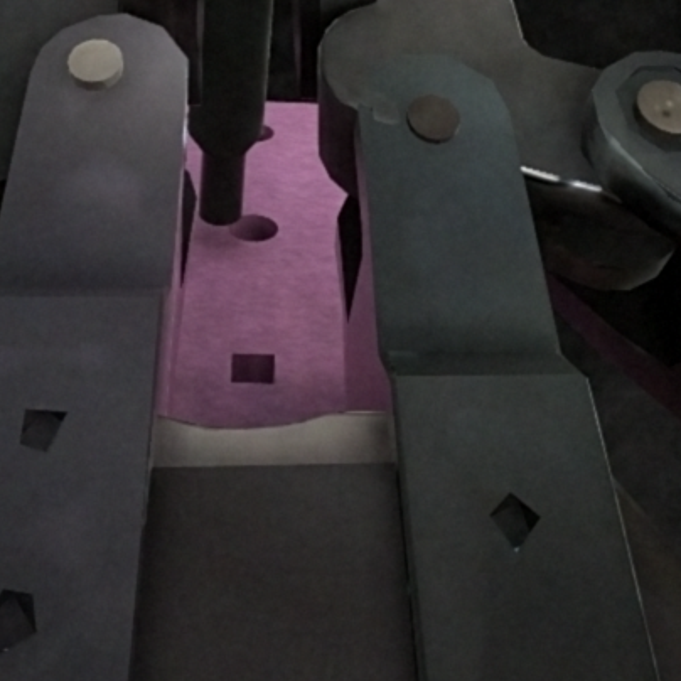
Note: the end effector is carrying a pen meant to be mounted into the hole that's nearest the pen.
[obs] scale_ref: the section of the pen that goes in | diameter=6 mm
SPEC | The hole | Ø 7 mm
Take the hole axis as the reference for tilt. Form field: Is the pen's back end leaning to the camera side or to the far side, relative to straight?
The back end leans 5° to the camera side.

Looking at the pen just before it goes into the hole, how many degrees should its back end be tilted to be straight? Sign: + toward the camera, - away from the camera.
-5°

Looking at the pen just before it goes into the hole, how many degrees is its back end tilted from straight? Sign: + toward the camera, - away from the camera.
+5°

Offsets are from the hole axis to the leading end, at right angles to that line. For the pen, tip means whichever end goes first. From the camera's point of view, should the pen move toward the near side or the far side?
Toward the far side.

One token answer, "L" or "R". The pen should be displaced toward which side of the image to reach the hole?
R

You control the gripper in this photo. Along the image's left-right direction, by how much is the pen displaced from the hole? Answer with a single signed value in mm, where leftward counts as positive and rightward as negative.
+5 mm

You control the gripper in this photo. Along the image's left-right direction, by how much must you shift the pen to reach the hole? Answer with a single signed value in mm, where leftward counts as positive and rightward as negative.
-5 mm
